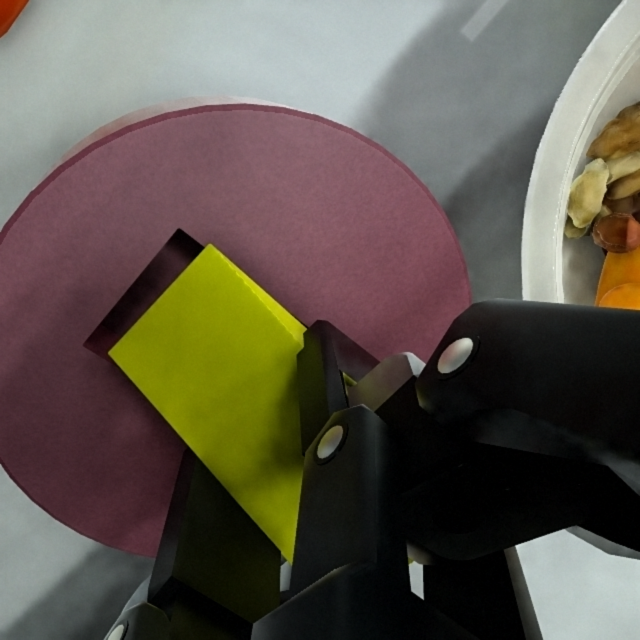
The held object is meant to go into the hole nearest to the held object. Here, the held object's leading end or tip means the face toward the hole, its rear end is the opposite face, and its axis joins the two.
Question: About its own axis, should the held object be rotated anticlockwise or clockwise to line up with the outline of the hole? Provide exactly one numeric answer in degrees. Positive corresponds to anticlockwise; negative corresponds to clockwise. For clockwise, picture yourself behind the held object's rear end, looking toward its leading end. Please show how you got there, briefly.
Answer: Across its leading end, its midline runs from (156,298) to (380,481)
Matched to the hole, that would run from (153,301) to (382,478)
So it's rolled about 2° clockwise
So: 2

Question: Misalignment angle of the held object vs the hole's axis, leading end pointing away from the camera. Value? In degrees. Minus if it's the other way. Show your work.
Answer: Leading end at (277,397)
20 mm back along its center line: (275,456)
If it were straight, that would be at (301,455)
The difference has a component of 7.4 px nearer to the camera
At about 4.7 px/mm, that's 7.4 / 4.7 = 1.6 mm
Its rear end leans asin(1.6 / 20) = 5° that way, so its leading end points further from the camera
So: 5

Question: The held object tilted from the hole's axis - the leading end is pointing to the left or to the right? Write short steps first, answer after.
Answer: Leading end at (277,397)
20 mm back along its center line: (275,456)
If it were straight, that would be at (301,455)
The difference has a component of 24.5 px to the left
At about 5.93 px/mm, that's 24.5 / 5.93 = 4.1 mm
Its rear end leans asin(4.1 / 20) = 12° that way, so its leading end points to the right
So: Right

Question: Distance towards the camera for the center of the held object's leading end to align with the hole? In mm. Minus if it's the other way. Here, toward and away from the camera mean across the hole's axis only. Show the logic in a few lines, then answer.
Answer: Leading end at (277,397), hole at (248,369)
Gap along the axis ≈ 12.7 mm
Pushed straight in, it lands at (264,368)
Its miss has a component of 5.4 px further from the camera
Scale that way ≈ 3.99 px/mm
Offset = 5.4 / 3.99 = 1.4 mm
So: 1.4
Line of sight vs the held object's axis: 30 degrees
